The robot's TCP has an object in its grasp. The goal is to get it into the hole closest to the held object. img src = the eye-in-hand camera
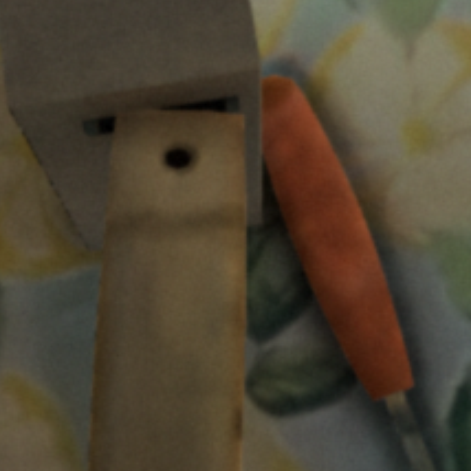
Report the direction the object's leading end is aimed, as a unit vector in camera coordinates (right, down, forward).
[0.03, -0.86, 0.51]
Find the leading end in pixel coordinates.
(178,117)
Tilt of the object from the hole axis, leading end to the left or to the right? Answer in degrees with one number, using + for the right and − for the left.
8
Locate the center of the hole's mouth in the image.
(161,117)
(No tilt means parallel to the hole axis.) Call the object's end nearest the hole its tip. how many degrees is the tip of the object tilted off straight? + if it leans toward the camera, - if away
-16°
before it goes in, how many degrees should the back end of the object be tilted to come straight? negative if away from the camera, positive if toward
-16°
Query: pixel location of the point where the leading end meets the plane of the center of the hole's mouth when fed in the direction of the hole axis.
(176,104)
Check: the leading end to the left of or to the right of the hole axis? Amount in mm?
3.5 mm right
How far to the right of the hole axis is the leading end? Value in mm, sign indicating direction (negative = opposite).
3.5
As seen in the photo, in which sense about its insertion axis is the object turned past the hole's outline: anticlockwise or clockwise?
clockwise
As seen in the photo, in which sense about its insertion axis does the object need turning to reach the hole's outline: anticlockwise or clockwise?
anticlockwise
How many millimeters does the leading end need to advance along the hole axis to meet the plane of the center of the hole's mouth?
2.8 mm
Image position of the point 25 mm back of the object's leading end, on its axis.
(174,217)
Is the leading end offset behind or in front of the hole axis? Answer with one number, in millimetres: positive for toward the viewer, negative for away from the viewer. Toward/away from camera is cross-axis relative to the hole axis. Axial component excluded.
5.0
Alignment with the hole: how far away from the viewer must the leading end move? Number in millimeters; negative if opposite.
5.0
